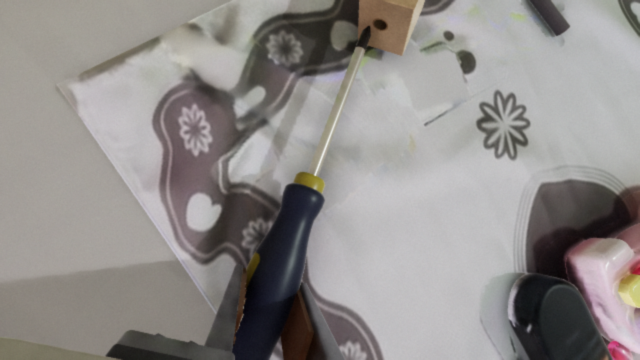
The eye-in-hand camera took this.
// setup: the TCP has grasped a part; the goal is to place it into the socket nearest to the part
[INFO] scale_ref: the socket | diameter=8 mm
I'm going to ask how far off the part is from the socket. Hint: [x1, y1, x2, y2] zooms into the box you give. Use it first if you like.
[320, 0, 420, 100]
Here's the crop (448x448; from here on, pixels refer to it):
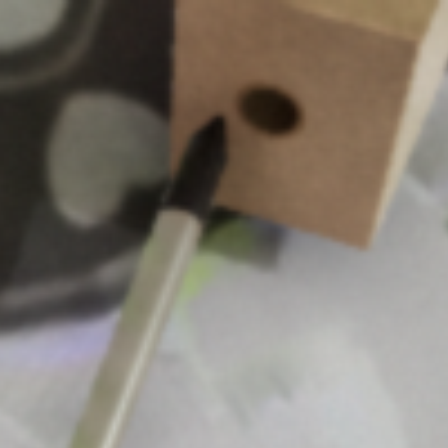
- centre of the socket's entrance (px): (270, 111)
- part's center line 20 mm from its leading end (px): (172, 244)
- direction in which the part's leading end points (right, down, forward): [0.35, -0.92, 0.19]
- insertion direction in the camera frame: [0.40, -0.90, 0.17]
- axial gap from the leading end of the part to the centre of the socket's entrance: 2.1 mm
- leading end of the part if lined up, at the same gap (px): (264, 123)
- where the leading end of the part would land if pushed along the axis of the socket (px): (225, 106)
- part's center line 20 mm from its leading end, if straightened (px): (164, 242)

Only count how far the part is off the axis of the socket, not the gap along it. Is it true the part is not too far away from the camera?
No

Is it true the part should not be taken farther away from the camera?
Yes

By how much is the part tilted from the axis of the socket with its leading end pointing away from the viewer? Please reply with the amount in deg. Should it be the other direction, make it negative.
1

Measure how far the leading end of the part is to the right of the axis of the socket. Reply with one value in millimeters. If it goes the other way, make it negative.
-5.7

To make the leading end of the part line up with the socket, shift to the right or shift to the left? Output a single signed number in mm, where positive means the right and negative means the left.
5.7

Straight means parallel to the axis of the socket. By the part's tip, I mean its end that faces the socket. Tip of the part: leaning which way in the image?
Left

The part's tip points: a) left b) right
a
